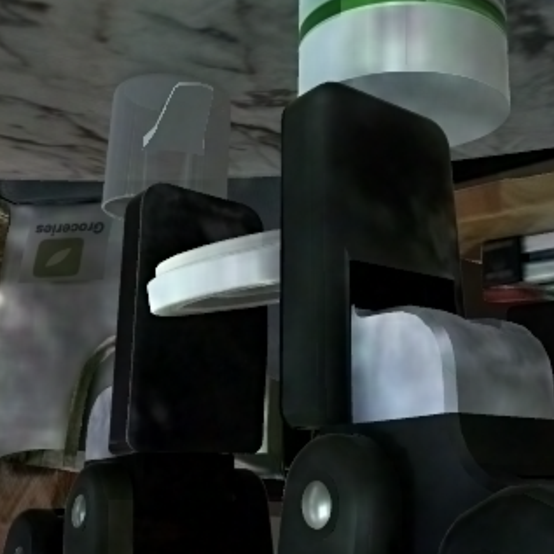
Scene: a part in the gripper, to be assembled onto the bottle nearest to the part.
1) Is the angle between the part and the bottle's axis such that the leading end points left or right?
Left

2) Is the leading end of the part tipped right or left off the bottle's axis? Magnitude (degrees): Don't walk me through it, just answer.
Left, 11 deg

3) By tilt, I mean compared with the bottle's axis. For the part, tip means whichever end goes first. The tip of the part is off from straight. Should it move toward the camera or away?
away

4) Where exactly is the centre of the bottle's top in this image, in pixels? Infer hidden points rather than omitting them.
(402, 117)

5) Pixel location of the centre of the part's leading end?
(274, 249)

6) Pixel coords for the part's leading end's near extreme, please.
(265, 230)

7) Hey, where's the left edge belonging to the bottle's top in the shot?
(296, 117)

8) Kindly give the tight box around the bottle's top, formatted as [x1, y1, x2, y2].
[297, 71, 510, 153]

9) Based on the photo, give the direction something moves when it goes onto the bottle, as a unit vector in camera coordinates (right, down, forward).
[0.02, -0.96, 0.28]

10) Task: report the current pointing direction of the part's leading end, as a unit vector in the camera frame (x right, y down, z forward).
[-0.18, -0.96, 0.19]

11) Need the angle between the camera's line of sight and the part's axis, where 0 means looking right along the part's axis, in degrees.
82 deg

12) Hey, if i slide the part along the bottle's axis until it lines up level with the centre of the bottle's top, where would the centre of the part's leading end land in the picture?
(278, 115)
